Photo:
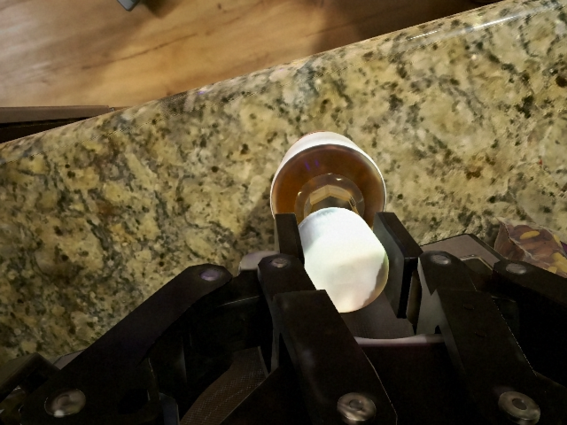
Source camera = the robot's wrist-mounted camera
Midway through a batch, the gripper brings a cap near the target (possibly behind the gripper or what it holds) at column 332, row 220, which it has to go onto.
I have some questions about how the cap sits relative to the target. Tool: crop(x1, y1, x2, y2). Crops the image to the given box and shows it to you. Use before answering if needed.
crop(240, 190, 380, 330)
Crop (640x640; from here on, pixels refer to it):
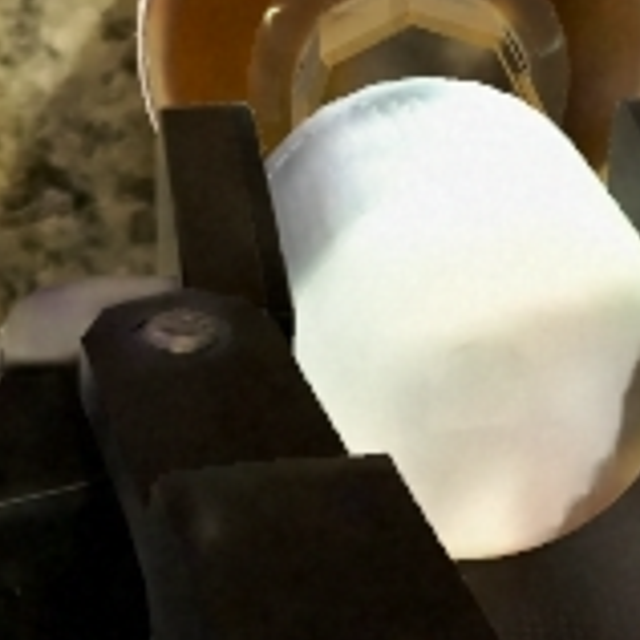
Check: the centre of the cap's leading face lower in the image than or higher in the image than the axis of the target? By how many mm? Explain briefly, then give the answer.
Leading end at [420, 254], target at [420, 135]
Gap along the axis ≈ 38.0 mm
Pushed straight on, it lands at [399, 139]
Its miss has a component of 4.3 px toward the bottom of the picture
Scale that way ≈ 9.91 px/mm
Offset = 4.3 / 9.91 = 0.4 mm
So: 0.4 mm lower
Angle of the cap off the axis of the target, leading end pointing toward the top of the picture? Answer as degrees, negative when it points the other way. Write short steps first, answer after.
Leading end at [420, 254]
20 mm back along its center line: [463, 367]
If it were straight, that would be at [435, 337]
The difference has a component of 30.6 px toward the bottom of the picture
At about 13.21 px/mm, that's 30.6 / 13.21 = 2.3 mm
Its rear end leans asin(2.3 / 20) = 7° that way, so its leading end points toward the top of the picture
So: 7
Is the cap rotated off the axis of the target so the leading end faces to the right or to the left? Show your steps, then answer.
Leading end at [420, 254]
20 mm back along its center line: [463, 367]
If it were straight, that would be at [435, 337]
The difference has a component of 29.1 px to the right
At about 14.0 px/mm, that's 29.1 / 14.0 = 2.1 mm
Its rear end leans asin(2.1 / 20) = 6° that way, so its leading end points to the left
So: left
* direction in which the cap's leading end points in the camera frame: [-0.06, -0.34, 0.94]
